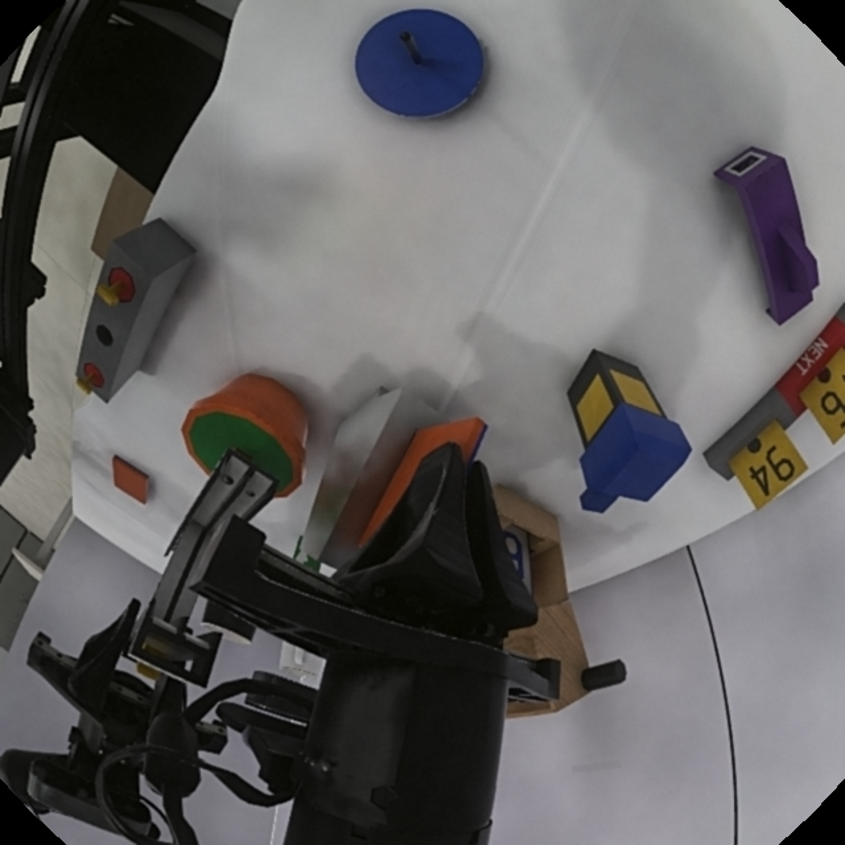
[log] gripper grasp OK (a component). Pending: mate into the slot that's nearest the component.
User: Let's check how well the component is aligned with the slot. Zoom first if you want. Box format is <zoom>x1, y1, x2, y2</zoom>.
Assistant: <zoom>290, 370, 530, 610</zoom>
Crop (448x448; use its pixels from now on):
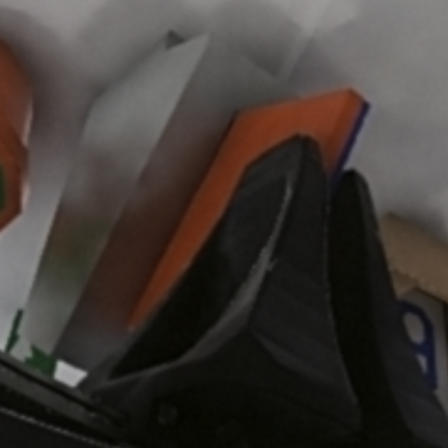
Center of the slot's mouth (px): [193, 232]
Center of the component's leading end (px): [195, 221]
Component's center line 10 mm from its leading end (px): [213, 222]
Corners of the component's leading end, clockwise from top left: [238, 111], [257, 126], [149, 339], [125, 326]
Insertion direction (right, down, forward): [-0.55, 0.13, 0.83]
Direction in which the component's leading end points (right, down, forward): [-0.55, 0.14, 0.83]
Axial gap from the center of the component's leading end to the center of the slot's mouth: 0.3 mm
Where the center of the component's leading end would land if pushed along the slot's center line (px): [194, 221]
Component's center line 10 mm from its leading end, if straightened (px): [213, 222]
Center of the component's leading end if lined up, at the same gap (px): [193, 232]
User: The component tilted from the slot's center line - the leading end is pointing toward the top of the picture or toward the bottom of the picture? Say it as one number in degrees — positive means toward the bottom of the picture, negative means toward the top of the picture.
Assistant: 1
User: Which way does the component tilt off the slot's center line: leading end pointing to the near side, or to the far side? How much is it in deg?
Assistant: 0°
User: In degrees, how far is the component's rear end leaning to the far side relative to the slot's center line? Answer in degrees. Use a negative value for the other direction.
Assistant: 0
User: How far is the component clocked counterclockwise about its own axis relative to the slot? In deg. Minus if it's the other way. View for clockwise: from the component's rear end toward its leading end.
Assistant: -2
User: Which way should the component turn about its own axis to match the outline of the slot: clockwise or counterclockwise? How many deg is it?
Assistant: 2° counterclockwise
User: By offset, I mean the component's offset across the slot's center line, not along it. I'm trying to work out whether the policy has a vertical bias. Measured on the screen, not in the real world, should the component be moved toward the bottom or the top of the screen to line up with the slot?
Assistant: Bottom
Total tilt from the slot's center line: 1°
